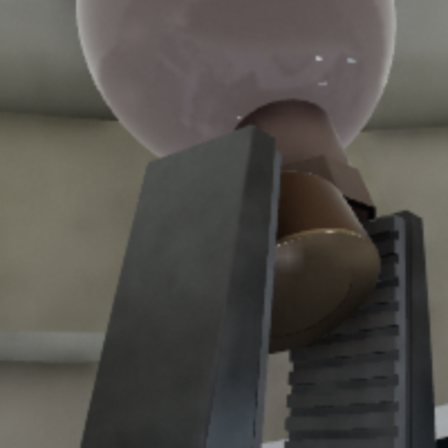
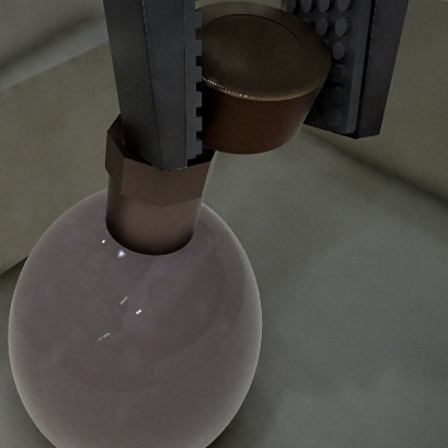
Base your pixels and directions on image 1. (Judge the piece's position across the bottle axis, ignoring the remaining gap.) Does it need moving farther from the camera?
Yes.
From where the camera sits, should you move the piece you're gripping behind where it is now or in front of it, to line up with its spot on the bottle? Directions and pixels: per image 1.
Behind
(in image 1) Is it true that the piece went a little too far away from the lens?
No
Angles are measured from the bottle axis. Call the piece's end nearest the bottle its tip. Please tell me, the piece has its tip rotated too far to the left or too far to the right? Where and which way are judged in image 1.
Too far to the left.
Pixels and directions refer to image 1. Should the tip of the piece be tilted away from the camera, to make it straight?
No
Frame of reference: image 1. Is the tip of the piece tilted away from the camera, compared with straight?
Yes
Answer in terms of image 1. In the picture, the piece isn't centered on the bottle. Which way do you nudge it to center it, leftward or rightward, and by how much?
Rightward, 8.6 mm
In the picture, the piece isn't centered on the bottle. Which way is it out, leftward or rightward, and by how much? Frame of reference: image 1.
Leftward, 8.6 mm
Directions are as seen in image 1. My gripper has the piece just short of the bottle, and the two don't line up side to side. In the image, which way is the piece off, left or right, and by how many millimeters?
Left, 8.6 mm
